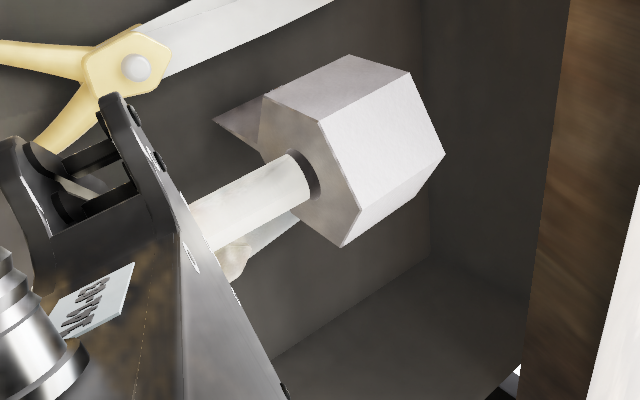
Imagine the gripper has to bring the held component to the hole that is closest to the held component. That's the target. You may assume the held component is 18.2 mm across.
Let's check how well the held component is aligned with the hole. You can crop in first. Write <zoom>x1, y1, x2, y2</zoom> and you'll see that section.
<zoom>190, 100, 360, 270</zoom>
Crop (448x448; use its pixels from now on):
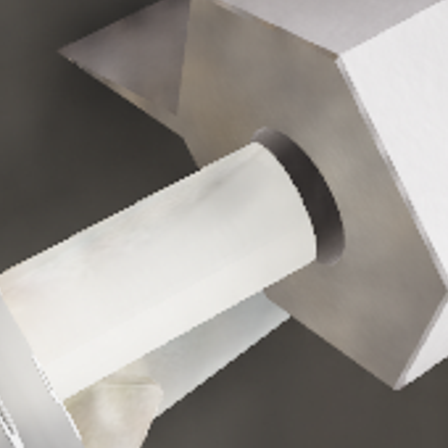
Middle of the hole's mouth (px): x=295, y=197
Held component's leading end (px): x=283, y=201
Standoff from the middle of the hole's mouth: 1.6 mm
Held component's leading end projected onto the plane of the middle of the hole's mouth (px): x=292, y=196
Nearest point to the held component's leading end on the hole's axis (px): x=286, y=202
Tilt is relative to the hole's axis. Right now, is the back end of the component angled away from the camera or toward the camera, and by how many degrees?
Away from the camera, 9.9 degrees
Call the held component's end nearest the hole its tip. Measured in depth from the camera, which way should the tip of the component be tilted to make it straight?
Away from the camera
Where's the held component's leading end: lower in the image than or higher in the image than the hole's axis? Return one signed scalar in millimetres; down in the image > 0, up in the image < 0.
-0.3
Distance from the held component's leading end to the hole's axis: 0.9 mm
